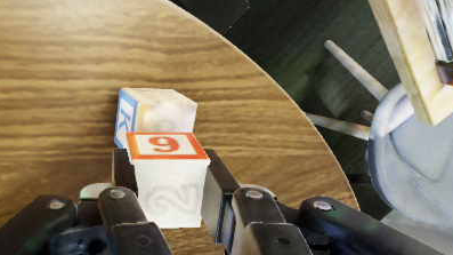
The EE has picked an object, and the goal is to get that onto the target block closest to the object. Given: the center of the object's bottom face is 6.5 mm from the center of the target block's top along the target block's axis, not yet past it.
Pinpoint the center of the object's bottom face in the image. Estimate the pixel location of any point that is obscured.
[155, 163]
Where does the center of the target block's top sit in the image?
[163, 133]
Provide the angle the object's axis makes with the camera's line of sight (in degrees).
26
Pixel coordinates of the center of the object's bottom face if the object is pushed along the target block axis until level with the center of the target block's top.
[150, 157]
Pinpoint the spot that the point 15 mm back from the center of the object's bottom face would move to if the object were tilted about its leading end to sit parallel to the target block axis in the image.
[167, 177]
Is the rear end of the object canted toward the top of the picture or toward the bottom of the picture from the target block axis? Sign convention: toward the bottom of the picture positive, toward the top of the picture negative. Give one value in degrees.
1
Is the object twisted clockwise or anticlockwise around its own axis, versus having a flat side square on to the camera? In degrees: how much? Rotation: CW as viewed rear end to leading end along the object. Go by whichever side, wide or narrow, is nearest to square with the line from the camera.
22° clockwise
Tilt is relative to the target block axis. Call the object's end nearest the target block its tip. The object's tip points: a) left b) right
b
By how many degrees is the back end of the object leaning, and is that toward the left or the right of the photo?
11°, toward the left.
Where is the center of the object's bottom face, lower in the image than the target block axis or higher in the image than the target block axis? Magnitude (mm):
11 mm lower
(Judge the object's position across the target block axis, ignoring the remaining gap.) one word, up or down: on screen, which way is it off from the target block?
down
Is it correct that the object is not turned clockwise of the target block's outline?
Yes
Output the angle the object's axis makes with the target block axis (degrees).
11
